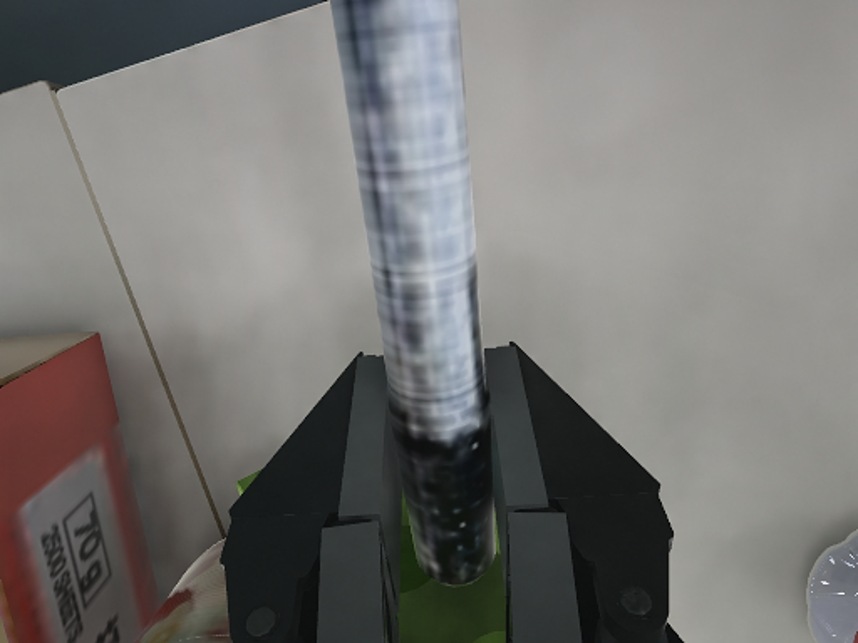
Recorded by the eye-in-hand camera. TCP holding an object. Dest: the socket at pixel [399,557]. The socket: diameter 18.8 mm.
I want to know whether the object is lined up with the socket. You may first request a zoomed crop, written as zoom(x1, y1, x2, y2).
zoom(270, 253, 660, 643)
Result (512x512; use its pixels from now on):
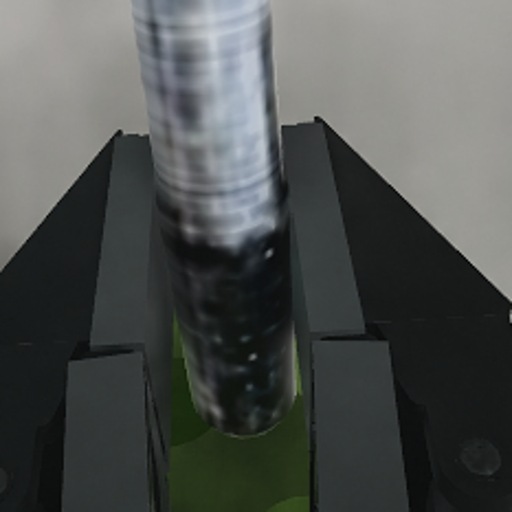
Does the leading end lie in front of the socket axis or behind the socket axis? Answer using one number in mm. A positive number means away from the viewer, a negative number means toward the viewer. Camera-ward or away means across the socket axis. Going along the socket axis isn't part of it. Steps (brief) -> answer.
Leading end at (245, 404), socket at (170, 399)
Gap along the axis ≈ 2.5 mm
Pushed straight in, it lands at (246, 415)
Its miss has a component of 28.8 px toward the viewer
Scale that way ≈ 4.82 px/mm
Offset = 28.8 / 4.82 = 6.0 mm
=> -6.0
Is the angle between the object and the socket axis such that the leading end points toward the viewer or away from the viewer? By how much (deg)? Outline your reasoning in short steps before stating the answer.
If it were straight, the object would be seen about 41° from end-on
It's seen about 43° from end-on
Its rear end leans 43 - 41 = 2° away from the viewer, so its leading end points toward the viewer
=> 2° toward
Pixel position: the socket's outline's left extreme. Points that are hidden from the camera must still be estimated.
(114, 409)
